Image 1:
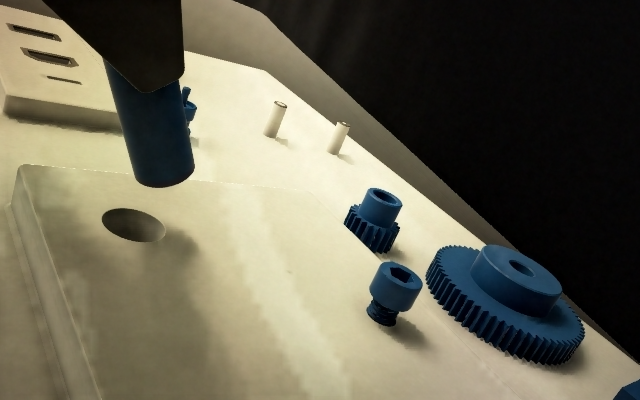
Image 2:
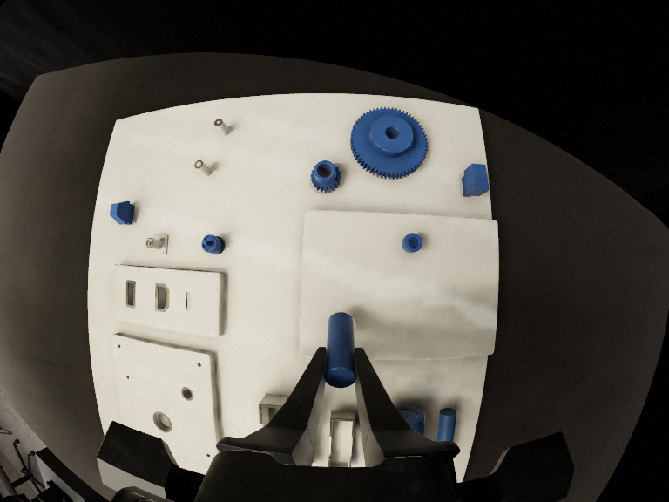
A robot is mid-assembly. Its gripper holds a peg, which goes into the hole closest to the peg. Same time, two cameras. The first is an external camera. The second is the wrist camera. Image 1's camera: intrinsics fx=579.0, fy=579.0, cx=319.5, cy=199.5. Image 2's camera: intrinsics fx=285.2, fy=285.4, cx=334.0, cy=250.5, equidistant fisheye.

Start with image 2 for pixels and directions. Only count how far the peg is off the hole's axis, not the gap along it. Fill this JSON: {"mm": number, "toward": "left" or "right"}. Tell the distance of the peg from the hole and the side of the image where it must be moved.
{"mm": 2.2, "toward": "right"}

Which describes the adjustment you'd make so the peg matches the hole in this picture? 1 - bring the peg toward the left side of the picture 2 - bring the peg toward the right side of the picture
2

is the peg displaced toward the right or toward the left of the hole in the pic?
toward the left

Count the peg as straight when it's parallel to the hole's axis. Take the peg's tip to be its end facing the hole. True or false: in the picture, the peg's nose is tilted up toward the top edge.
True

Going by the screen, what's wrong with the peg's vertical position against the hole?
It's high

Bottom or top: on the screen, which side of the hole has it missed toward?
top
